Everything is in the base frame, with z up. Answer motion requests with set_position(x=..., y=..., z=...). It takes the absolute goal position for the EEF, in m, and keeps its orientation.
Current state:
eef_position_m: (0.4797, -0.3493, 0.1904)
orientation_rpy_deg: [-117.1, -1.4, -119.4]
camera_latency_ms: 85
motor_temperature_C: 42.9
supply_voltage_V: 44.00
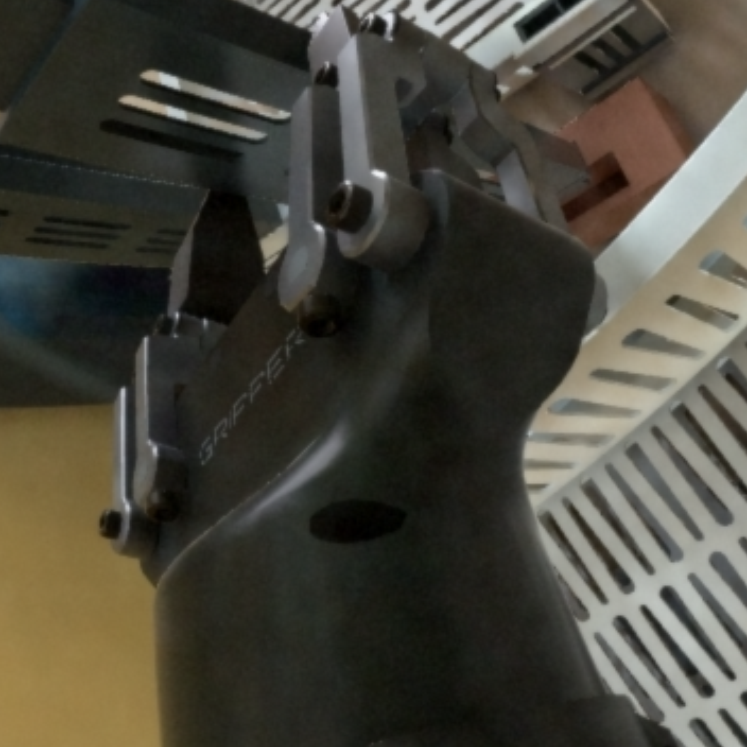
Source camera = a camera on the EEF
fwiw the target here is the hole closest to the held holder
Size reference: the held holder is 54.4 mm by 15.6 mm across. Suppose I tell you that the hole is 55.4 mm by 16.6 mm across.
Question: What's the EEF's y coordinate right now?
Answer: -0.3493

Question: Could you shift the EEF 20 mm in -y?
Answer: set_position(x=0.4797, y=-0.3693, z=0.1904)
